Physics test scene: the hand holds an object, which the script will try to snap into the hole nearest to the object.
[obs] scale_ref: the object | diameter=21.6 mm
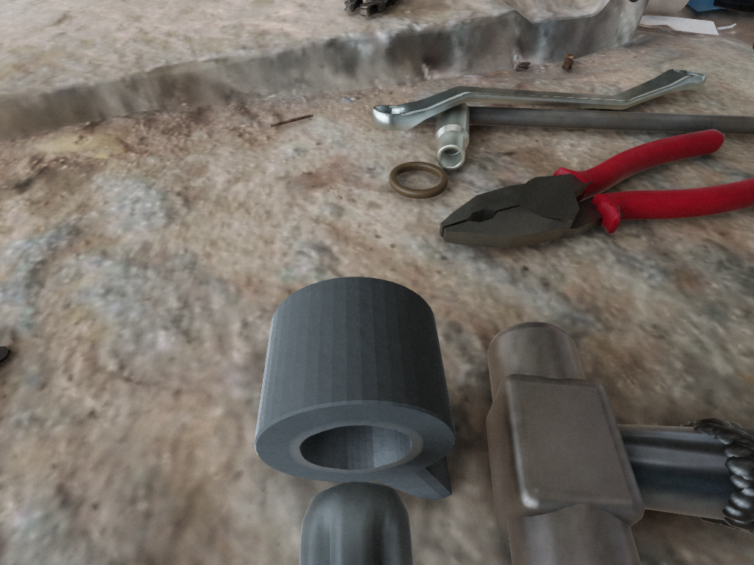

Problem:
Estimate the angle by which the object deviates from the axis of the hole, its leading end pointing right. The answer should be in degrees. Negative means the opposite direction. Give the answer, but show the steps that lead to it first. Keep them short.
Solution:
Leading end at (354, 489)
10 mm back along its center line: (356, 544)
If it were straight, that would be at (355, 545)
The difference has a component of 1.0 px right
At about 5.25 px/mm, that's 1.0 / 5.25 = 0.2 mm
Its rear end leans asin(0.2 / 10) = 1° that way, so its leading end points left
Answer: -1
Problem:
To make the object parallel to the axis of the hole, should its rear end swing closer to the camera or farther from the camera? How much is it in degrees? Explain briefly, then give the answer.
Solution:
Leading end at (354, 489)
10 mm back along its center line: (356, 544)
If it were straight, that would be at (355, 545)
The difference has a component of 0.2 px closer to the camera
At about 1.16 px/mm, that's 0.2 / 1.16 = 0.2 mm
Its rear end leans asin(0.2 / 10) = 1° that way, so its leading end points farther from the camera
Answer: farther, 1°
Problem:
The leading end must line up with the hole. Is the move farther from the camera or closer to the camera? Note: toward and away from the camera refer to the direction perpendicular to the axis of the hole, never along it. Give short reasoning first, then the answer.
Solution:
Leading end at (354, 489), hole at (356, 449)
Gap along the axis ≈ 9.2 mm
Pushed straight in, it lands at (354, 445)
Its miss has a component of 4.5 px closer to the camera
Scale that way ≈ 1.74 px/mm
Offset = 4.5 / 1.74 = 2.6 mm
Answer: farther
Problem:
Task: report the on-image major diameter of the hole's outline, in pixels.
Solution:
113 px
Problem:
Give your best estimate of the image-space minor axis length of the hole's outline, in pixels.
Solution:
44 px
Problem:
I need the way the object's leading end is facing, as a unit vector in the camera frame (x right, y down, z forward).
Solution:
[-0.07, -0.72, 0.69]
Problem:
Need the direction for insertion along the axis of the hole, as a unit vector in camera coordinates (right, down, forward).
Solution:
[-0.05, -0.74, 0.67]
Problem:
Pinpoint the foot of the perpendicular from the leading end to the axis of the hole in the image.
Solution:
(357, 493)
